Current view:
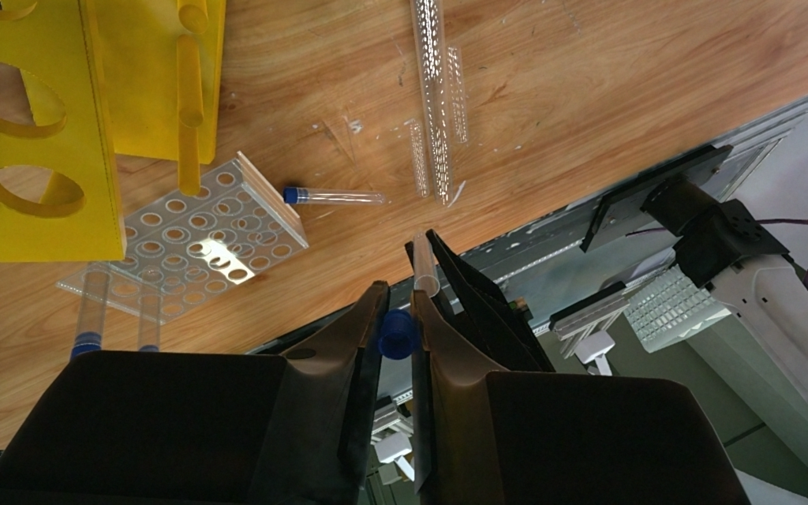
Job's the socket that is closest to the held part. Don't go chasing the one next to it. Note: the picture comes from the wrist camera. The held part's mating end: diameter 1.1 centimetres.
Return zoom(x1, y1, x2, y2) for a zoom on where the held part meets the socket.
zoom(340, 220, 460, 340)
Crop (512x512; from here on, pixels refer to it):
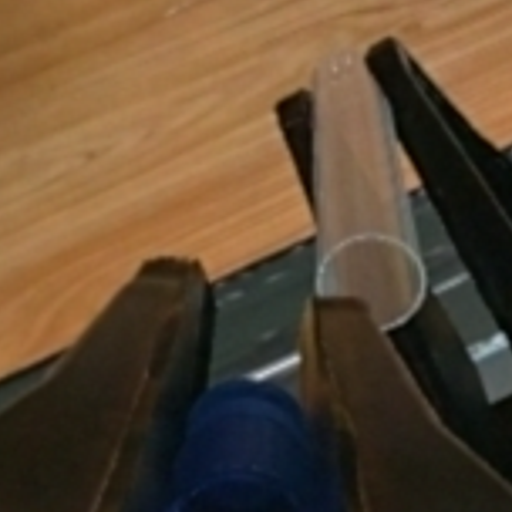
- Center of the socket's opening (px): (370, 283)
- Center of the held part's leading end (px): (247, 420)
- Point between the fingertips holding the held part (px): (254, 268)
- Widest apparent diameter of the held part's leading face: 118 px
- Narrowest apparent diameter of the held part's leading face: 99 px
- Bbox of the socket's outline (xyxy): [320, 237, 421, 327]
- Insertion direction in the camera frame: [0.01, -0.35, 0.94]
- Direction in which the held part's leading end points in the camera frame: [0.02, -0.39, 0.92]
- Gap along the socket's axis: 30.3 mm
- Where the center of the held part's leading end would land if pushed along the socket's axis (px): (255, 275)
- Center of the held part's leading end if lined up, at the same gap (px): (387, 429)
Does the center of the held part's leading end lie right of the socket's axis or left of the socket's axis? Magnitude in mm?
Left, 12.9 mm
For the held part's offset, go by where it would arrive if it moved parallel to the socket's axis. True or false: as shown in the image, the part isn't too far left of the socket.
False
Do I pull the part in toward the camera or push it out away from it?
Push it out away from the camera, 1.4 mm.
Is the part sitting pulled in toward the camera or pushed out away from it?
Pulled in toward the camera, 1.4 mm.
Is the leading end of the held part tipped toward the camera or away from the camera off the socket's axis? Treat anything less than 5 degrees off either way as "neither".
neither
